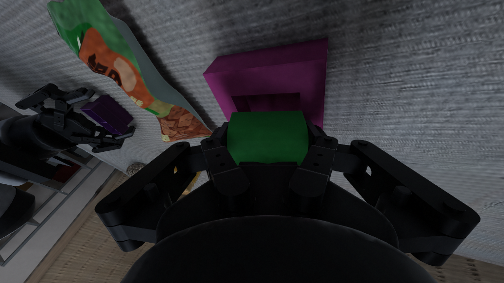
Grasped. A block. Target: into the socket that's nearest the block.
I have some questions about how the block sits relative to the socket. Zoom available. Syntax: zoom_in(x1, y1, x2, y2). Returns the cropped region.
zoom_in(220, 60, 340, 180)
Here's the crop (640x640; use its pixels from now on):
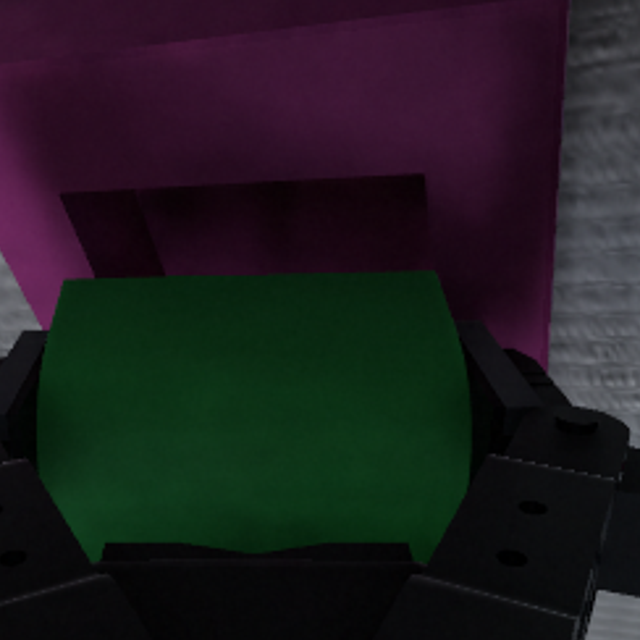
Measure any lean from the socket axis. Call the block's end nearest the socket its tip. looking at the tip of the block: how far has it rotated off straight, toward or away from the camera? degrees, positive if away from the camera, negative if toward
+16°
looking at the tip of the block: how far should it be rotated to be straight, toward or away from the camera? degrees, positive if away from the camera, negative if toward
-16°
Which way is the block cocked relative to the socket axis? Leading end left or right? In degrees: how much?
12° left
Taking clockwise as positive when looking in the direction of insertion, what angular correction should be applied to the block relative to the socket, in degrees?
-11°
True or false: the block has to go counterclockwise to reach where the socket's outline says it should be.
True.
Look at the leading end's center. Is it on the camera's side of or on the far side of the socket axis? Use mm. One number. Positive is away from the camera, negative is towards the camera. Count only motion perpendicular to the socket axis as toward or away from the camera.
8.5
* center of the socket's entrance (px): [263, 323]
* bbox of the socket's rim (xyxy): [57, 173, 444, 437]
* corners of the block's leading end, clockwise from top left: [62, 279], [437, 270], [395, 531], [101, 532]
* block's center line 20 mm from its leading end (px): [248, 491]
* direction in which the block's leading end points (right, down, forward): [0.05, -0.65, 0.76]
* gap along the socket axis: 16.9 mm
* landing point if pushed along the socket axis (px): [267, 354]
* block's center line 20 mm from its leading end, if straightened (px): [219, 504]
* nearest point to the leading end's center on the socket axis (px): [241, 388]
